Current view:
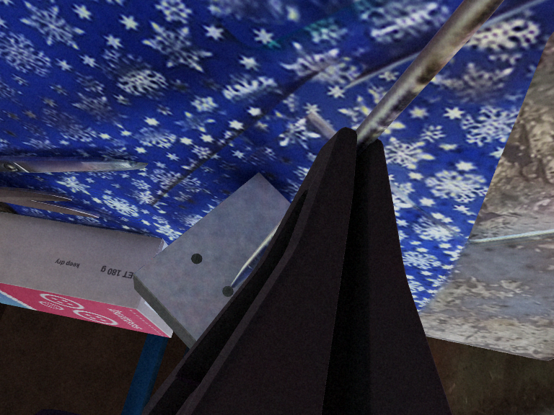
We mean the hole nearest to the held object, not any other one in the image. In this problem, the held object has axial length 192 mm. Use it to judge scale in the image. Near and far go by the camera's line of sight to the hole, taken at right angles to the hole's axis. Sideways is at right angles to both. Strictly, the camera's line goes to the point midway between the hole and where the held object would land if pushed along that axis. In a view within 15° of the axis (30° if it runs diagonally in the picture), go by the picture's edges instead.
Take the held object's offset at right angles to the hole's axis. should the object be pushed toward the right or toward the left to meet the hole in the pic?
toward the left

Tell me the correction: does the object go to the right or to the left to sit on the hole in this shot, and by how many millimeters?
To the left, 0.8 millimeters

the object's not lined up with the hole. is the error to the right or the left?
to the right

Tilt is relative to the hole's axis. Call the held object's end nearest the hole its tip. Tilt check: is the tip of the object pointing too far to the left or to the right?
left

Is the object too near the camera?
No

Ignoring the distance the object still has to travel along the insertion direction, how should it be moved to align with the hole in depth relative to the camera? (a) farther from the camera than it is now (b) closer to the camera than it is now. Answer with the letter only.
b
